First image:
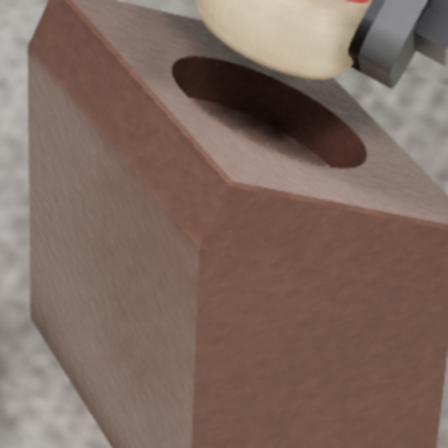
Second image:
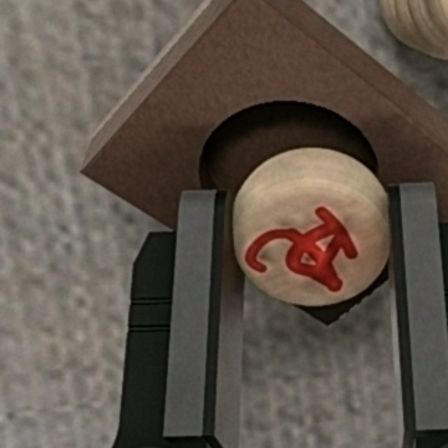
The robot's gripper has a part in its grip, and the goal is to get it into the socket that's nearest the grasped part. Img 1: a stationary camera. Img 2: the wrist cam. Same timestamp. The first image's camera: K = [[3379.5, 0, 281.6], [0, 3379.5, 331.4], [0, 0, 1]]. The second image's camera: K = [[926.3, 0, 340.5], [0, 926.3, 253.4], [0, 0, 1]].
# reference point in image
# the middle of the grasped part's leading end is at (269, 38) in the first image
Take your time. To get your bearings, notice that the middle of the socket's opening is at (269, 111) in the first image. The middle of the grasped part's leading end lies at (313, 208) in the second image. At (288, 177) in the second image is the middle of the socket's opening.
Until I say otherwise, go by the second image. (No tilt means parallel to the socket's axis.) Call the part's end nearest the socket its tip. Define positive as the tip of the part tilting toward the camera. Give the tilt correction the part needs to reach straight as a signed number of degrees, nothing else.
5
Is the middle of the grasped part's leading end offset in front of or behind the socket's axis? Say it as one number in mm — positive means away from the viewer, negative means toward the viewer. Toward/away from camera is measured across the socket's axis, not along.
-1.7
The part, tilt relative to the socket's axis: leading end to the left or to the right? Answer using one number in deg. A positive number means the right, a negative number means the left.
0
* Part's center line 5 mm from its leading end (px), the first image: (283, 7)
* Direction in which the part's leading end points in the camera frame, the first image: [-0.39, 0.81, 0.44]
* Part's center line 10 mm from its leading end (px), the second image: (311, 245)
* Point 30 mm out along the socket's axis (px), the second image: (280, 303)
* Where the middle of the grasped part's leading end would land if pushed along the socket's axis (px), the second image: (314, 171)
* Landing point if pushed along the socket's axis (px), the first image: (240, 98)
